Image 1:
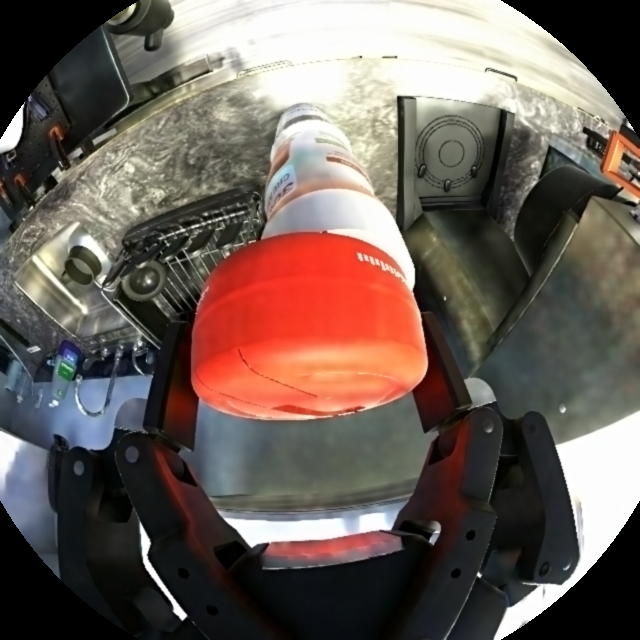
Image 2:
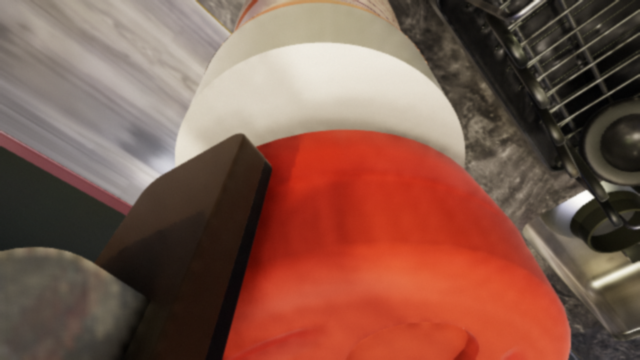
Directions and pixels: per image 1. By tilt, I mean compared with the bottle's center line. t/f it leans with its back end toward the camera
false
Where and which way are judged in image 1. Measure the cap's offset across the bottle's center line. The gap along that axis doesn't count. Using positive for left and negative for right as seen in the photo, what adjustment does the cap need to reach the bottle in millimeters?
-13.5 mm
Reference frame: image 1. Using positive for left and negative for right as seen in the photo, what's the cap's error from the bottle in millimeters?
+13.5 mm
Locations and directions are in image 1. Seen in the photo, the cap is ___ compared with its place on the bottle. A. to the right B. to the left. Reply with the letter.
B
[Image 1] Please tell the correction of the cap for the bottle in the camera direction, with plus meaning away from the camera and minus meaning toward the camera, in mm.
+8.4 mm
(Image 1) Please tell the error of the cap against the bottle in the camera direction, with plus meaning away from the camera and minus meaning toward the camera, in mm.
-8.4 mm
